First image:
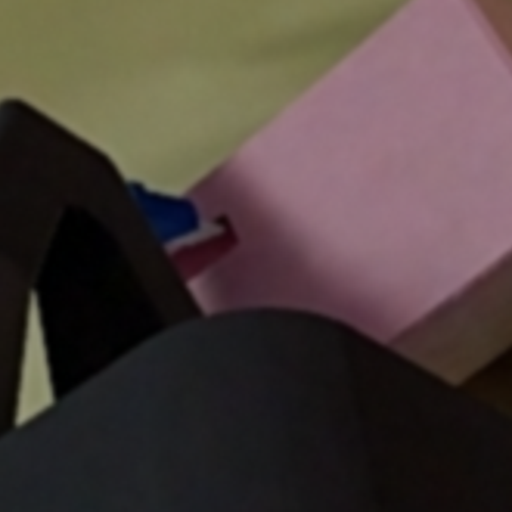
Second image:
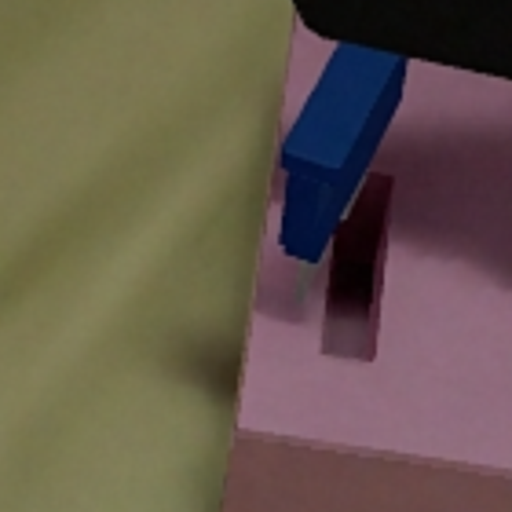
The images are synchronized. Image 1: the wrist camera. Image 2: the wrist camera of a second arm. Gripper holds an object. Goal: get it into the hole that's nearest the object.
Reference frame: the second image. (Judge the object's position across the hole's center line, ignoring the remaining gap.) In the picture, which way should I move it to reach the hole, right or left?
right

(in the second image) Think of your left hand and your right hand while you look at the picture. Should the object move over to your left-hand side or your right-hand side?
It should move over to the right-hand side.

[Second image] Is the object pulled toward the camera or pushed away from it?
pushed

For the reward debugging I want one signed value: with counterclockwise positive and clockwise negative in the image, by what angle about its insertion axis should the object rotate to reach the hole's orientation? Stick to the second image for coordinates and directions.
15.5°
